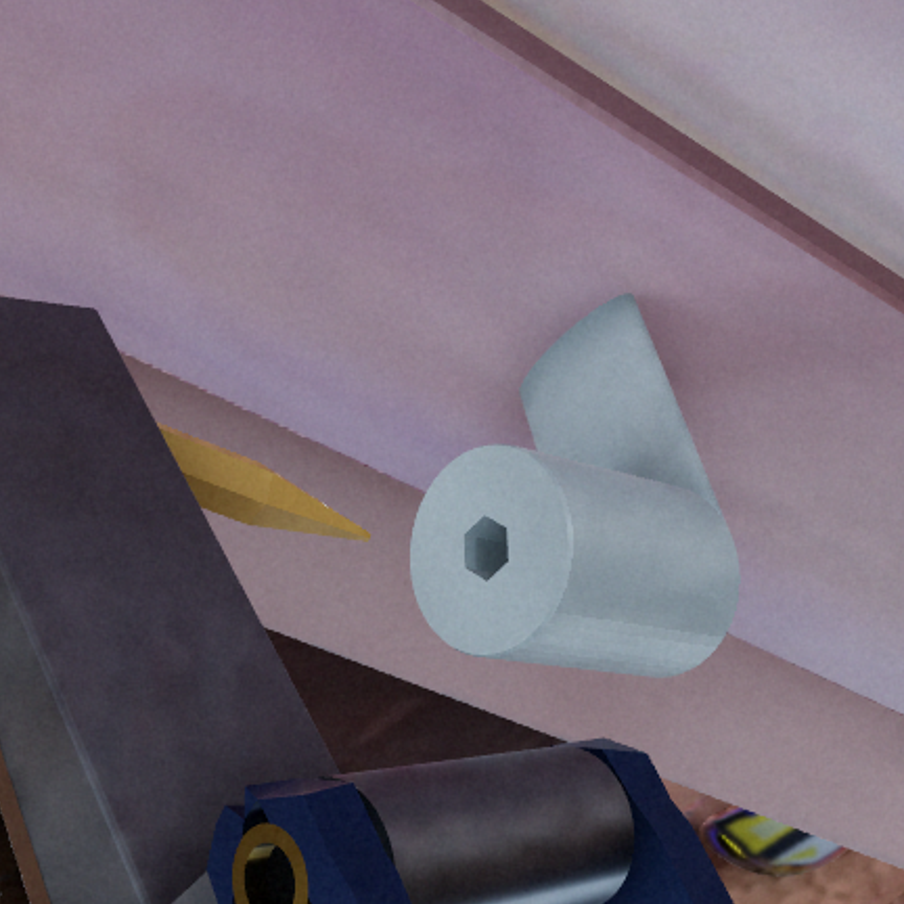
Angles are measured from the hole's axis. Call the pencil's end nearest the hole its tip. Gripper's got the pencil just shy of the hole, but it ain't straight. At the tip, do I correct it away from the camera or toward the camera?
Away

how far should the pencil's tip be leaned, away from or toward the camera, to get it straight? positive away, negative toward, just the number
+13°

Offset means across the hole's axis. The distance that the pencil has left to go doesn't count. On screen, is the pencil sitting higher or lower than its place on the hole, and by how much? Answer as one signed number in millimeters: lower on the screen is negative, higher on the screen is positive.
-1 mm

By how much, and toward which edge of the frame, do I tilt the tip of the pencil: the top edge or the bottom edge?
9° toward the top edge

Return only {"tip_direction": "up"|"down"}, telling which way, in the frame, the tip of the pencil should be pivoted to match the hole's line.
{"tip_direction": "up"}

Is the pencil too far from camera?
No

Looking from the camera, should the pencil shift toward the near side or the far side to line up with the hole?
Far side

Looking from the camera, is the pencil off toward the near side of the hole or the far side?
Near side
